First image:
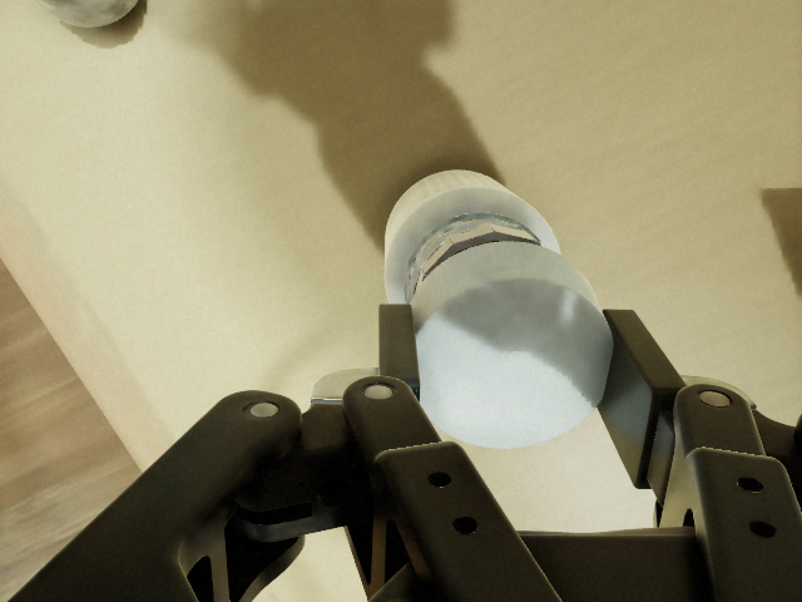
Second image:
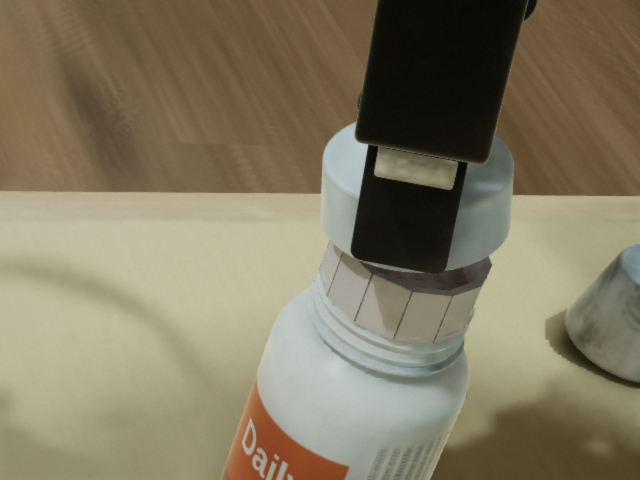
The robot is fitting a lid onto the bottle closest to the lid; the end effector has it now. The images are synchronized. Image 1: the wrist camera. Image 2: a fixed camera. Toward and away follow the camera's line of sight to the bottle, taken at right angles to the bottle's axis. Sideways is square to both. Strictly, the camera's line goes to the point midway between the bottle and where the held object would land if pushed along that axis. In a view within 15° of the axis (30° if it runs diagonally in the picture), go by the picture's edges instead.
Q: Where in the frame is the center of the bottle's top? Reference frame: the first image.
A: [495, 311]
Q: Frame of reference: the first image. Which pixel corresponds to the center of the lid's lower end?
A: [501, 327]
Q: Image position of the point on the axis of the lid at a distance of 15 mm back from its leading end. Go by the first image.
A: [510, 365]
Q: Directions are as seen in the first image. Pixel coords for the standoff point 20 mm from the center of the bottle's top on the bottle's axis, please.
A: [508, 336]
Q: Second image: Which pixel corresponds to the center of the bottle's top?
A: [414, 243]
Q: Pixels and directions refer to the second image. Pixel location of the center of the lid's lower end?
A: [415, 219]
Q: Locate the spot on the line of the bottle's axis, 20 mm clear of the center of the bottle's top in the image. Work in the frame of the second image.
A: [441, 175]
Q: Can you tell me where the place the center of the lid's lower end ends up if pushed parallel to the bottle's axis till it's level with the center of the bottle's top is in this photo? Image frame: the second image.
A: [406, 242]
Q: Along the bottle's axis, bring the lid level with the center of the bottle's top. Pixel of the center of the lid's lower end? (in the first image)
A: [497, 319]
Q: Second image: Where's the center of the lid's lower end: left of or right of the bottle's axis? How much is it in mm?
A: Left, 1.9 mm
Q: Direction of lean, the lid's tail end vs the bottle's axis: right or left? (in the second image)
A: Left
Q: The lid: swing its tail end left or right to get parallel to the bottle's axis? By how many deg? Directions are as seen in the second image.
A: Right, 15.5 degrees
